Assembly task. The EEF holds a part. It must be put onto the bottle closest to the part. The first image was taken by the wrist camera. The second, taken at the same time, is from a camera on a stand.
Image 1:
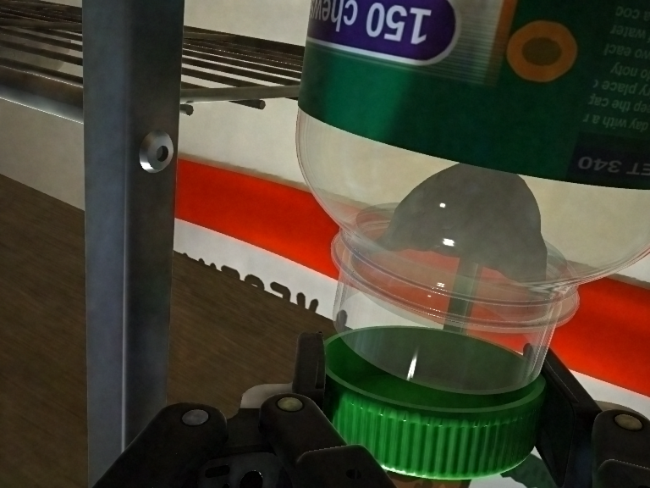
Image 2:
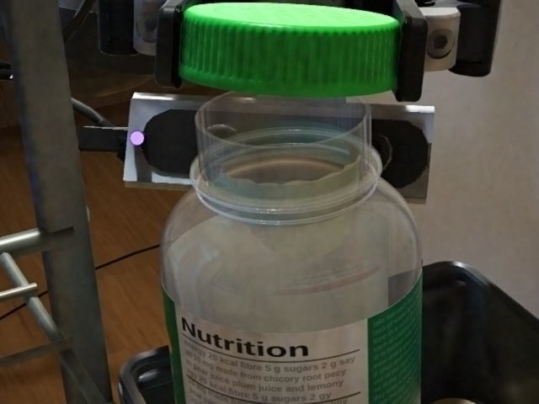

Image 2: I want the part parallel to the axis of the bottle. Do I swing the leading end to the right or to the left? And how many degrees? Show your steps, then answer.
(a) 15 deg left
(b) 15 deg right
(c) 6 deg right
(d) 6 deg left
Leading end at (287, 76)
10 mm back along its center line: (289, 39)
If it were straight, that would be at (286, 41)
The difference has a component of 3.7 px to the right
At about 3.77 px/mm, that's 3.7 / 3.77 = 1.0 mm
Its back end leans asin(1.0 / 10) = 6° that way, so its leading end points to the left
So: c

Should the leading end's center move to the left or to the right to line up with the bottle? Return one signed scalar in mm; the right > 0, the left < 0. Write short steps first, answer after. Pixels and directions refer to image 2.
Leading end at (287, 76), bottle at (282, 111)
Gap along the axis ≈ 13.9 mm
Pushed straight on, it lands at (289, 124)
Its miss has a component of 6.6 px to the right
Scale that way ≈ 3.58 px/mm
Offset = 6.6 / 3.58 = 1.8 mm
So: -1.8

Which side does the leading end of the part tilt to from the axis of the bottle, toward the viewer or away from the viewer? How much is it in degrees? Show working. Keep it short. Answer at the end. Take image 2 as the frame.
If it were straight, the part would be seen about 70° from end-on
It's seen about 81° from end-on
Its back end leans 81 - 70 = 11° away from the viewer, so its leading end points toward the viewer
So: toward, 11 deg

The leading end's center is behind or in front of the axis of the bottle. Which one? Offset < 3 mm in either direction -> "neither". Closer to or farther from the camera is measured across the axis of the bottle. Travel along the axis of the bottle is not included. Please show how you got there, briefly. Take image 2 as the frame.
Leading end at (287, 76), bottle at (282, 111)
Gap along the axis ≈ 13.9 mm
Pushed straight on, it lands at (289, 124)
Its miss has a component of 12.8 px toward the viewer
Scale that way ≈ 1.37 px/mm
Offset = 12.8 / 1.37 = 9.3 mm
So: in front
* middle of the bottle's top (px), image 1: (434, 331)
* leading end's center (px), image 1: (427, 361)
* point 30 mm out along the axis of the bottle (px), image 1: (410, 432)
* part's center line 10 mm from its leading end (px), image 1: (423, 396)
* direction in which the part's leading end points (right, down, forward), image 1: [0.06, -0.98, -0.18]
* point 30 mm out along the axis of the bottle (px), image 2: (277, 8)
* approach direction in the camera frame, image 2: [0.05, 0.89, 0.46]
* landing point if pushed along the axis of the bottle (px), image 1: (438, 314)
